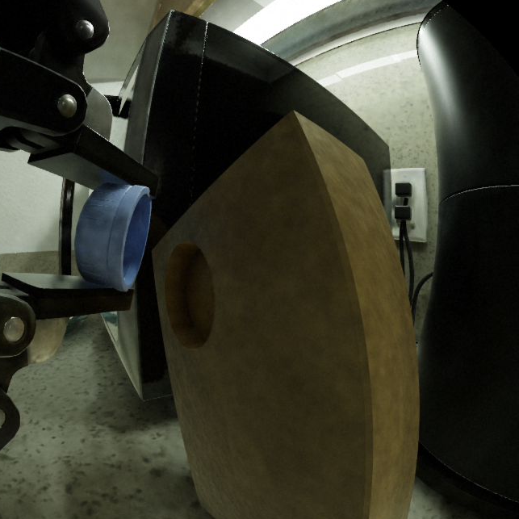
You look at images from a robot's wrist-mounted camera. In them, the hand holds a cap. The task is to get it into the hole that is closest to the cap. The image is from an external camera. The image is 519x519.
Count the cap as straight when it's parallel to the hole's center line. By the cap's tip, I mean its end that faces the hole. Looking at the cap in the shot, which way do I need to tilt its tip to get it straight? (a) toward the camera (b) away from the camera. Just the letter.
b
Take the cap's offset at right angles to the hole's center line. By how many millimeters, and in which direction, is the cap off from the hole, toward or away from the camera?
2 mm away from the camera
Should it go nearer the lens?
Yes
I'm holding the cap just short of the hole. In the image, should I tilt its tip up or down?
Up
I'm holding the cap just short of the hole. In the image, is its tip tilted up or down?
Down
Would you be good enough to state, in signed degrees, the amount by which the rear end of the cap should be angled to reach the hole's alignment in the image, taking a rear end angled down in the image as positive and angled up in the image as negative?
+13°
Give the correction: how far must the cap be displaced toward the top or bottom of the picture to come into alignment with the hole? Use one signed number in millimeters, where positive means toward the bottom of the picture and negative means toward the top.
+18 mm
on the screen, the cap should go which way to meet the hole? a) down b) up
a
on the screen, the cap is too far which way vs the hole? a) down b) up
b
